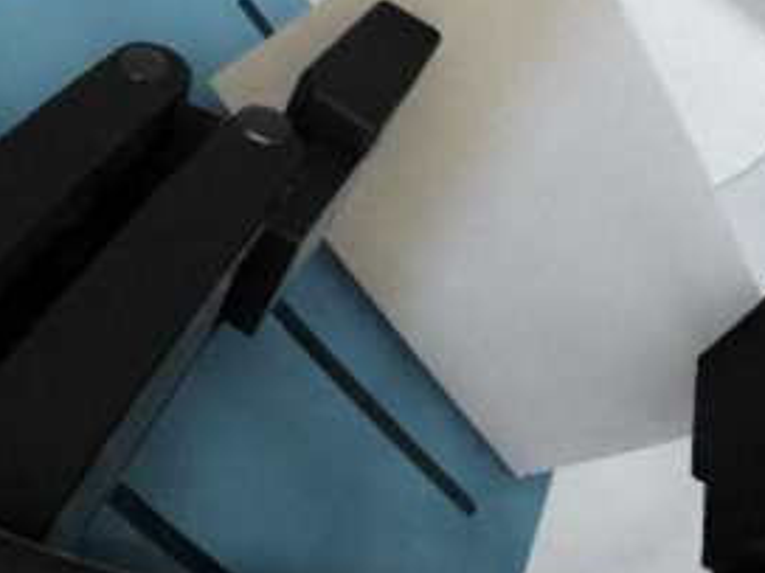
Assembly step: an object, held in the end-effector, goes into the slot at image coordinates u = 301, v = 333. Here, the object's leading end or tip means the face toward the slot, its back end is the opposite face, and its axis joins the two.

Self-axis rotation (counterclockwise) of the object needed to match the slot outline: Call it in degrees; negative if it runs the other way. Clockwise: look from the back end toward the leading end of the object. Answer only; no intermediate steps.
-0.7

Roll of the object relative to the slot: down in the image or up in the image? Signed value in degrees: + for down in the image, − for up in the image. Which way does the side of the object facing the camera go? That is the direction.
0.7

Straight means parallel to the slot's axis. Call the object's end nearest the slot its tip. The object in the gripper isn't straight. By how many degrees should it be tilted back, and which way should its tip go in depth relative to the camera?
6.5°, tip away from the camera

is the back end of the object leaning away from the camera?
yes

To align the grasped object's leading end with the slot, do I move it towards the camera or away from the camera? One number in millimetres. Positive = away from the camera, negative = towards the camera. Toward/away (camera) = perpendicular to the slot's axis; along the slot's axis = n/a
-12

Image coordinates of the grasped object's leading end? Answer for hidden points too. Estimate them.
(382, 310)

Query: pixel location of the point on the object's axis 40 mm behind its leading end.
(671, 203)

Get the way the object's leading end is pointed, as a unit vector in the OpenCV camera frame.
[-0.82, 0.36, 0.46]

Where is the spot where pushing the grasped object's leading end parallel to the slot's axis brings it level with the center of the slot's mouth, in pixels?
(365, 316)
